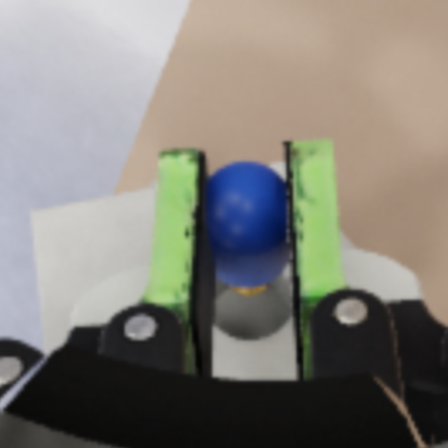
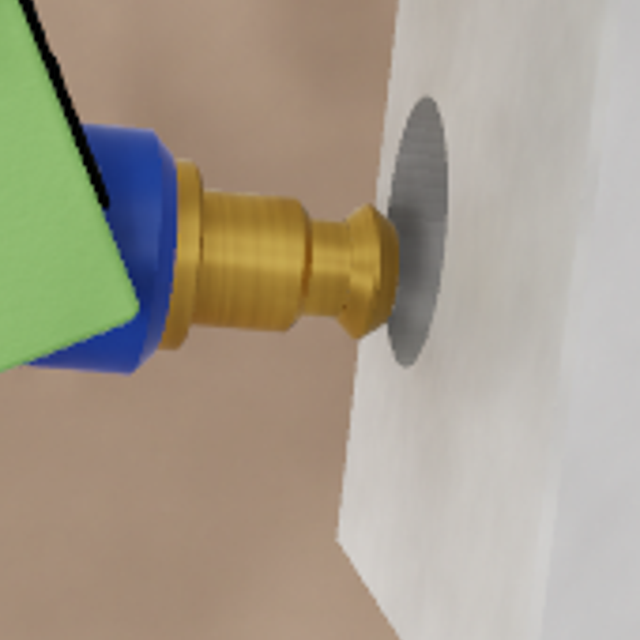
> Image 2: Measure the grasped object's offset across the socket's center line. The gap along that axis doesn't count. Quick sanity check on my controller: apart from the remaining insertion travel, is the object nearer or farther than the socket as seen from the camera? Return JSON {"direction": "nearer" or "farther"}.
{"direction": "farther"}
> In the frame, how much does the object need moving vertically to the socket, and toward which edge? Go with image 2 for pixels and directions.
3.2 mm, toward the top edge
